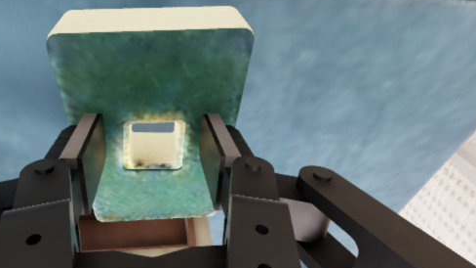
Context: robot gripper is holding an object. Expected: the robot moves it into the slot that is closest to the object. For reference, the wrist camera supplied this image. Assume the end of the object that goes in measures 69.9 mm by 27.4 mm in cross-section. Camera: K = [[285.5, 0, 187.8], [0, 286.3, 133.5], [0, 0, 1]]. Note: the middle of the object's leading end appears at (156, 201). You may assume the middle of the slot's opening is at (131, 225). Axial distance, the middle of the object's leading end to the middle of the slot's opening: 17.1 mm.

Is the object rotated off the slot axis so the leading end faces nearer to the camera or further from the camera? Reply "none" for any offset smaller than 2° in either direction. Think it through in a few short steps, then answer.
If it were straight, the object would be seen about 38° from end-on
It's seen about 38° from end-on
Its back end leans 38 - 38 = 0°
Answer: none

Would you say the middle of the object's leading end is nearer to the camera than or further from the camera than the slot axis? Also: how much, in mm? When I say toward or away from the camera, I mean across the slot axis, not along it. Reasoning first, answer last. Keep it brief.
Leading end at (156, 201), slot at (131, 225)
Gap along the axis ≈ 17.1 mm
Pushed straight in, it lands at (156, 217)
Its miss has a component of 5.7 px further from the camera
Scale that way ≈ 1.34 px/mm
Offset = 5.7 / 1.34 = 4.3 mm
Answer: 4.3 mm further

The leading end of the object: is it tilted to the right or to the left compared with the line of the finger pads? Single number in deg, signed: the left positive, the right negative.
-1

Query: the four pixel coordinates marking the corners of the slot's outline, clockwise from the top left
(75, 208), (185, 203), (190, 244), (65, 252)

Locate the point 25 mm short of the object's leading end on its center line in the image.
(156, 173)

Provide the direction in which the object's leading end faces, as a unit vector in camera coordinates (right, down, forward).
[-0.05, 0.78, 0.63]

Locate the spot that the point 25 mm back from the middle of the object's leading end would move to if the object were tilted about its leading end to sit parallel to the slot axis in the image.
(157, 172)

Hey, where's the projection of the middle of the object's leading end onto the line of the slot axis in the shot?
(129, 209)
